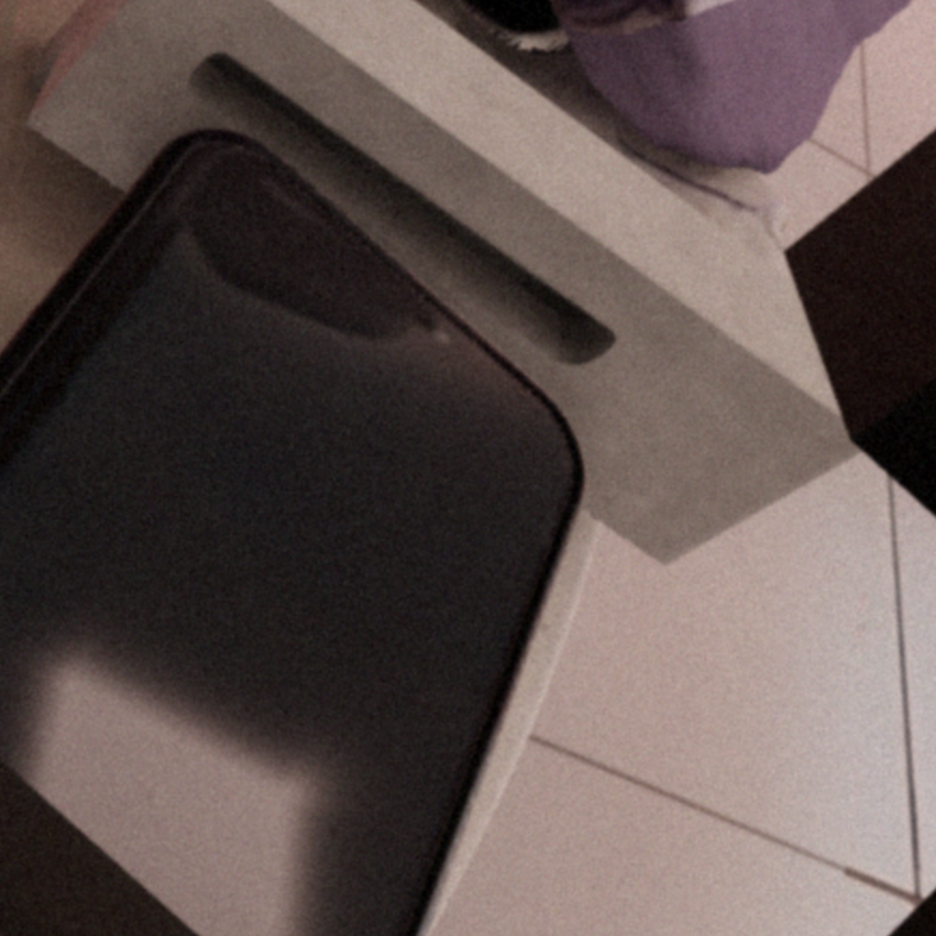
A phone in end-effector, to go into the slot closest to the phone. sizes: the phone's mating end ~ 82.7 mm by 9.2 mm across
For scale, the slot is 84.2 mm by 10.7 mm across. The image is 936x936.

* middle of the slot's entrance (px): [402, 216]
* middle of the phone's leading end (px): [396, 278]
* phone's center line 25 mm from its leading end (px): [342, 376]
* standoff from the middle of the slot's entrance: 1.5 cm
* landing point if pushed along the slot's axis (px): [403, 223]
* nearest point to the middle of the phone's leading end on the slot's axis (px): [395, 271]
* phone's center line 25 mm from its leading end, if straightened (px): [381, 384]
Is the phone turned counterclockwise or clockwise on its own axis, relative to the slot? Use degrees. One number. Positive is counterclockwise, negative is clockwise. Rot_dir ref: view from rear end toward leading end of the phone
0
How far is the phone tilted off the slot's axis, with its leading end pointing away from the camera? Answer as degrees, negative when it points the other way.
0
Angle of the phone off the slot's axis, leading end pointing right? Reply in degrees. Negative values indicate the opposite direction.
13
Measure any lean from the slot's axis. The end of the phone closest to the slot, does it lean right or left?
It leans right.
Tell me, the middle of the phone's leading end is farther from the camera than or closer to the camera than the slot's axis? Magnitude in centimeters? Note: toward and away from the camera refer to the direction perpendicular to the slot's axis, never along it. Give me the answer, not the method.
0.2 cm farther
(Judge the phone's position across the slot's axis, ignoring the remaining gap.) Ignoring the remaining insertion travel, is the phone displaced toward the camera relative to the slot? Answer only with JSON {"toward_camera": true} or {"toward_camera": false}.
{"toward_camera": false}
